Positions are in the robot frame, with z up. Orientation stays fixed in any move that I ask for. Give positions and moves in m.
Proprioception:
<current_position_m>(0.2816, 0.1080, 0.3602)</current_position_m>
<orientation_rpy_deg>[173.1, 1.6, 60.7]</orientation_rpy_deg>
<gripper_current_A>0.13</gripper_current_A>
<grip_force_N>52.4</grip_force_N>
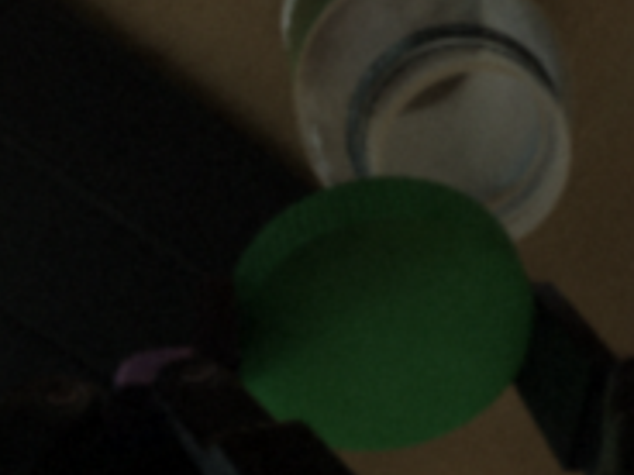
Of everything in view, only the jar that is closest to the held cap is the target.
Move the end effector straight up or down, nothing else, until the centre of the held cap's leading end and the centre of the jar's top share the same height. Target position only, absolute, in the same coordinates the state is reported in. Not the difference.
(0.2816, 0.1080, 0.3216)

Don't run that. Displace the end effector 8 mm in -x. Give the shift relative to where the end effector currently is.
(-0.0080, 0.0000, 0.0000)

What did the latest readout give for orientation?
[173.1, 1.6, 60.7]
